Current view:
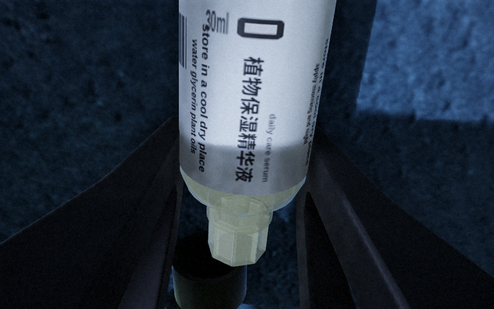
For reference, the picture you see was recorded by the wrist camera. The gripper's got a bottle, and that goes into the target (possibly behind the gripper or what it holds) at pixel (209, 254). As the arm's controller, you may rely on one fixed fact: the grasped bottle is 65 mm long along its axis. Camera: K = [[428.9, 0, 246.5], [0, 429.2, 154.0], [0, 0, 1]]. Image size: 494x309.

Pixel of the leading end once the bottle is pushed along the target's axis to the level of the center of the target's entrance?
(236, 251)
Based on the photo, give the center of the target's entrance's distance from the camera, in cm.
10.6 cm
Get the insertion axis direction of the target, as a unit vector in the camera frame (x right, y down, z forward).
[-0.01, 0.87, 0.49]
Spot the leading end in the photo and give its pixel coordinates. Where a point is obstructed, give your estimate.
(236, 246)
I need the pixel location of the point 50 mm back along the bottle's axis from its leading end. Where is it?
(253, 38)
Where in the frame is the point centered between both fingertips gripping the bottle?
(243, 143)
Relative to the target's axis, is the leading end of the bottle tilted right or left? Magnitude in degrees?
left, 4 degrees
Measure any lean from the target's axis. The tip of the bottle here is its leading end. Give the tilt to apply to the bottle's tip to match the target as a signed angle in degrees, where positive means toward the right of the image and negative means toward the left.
+4°
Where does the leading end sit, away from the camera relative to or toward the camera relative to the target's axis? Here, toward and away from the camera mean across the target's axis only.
away
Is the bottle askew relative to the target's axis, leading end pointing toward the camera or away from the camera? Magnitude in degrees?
0 degrees
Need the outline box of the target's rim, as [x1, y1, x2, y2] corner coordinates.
[176, 233, 241, 278]
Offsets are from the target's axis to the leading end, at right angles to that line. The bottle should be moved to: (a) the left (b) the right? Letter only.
a
